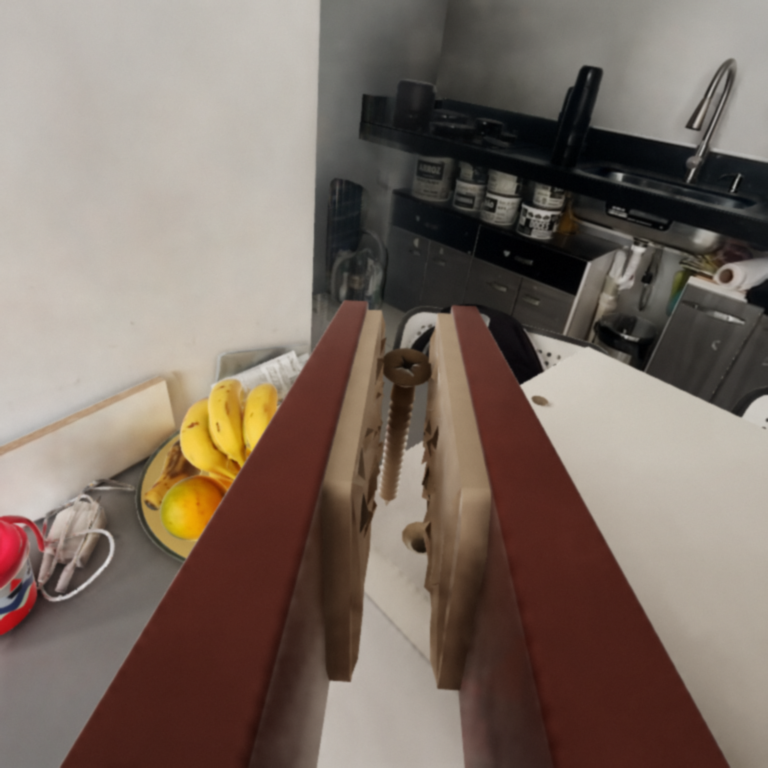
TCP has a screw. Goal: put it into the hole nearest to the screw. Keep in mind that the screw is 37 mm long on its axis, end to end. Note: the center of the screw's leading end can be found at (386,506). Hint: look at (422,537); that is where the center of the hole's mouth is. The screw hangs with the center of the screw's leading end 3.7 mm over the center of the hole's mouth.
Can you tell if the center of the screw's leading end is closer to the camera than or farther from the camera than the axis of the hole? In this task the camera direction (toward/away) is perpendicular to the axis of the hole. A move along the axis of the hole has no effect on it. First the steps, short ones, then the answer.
Lower end at (386,506), hole at (422,537)
Gap along the axis ≈ 3.7 mm
Pushed straight in, it lands at (384,519)
Its miss has a component of 9.9 px farther from the camera
Scale that way ≈ 4.13 px/mm
Offset = 9.9 / 4.13 = 2.4 mm
Answer: farther
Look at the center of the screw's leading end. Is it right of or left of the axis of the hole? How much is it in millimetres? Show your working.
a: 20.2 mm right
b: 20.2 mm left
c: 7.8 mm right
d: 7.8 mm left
Lower end at (386,506), hole at (422,537)
Gap along the axis ≈ 3.7 mm
Pushed straight in, it lands at (384,519)
Its miss has a component of 41.0 px left
Scale that way ≈ 5.25 px/mm
Offset = 41.0 / 5.25 = 7.8 mm
Answer: d
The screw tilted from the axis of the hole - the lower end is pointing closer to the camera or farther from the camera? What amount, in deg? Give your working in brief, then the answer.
Lower end at (386,506)
30 mm back along its center line: (402,397)
If it were straight, that would be at (407,374)
The difference has a component of 21.1 px closer to the camera
At about 3.66 px/mm, that's 21.1 / 3.66 = 5.8 mm
Its top leans asin(5.8 / 30) = 11° that way, so its lower end points farther from the camera
Answer: farther, 11°
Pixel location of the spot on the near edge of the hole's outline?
(420,552)
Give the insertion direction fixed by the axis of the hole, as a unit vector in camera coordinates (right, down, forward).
[-0.11, 0.83, 0.55]
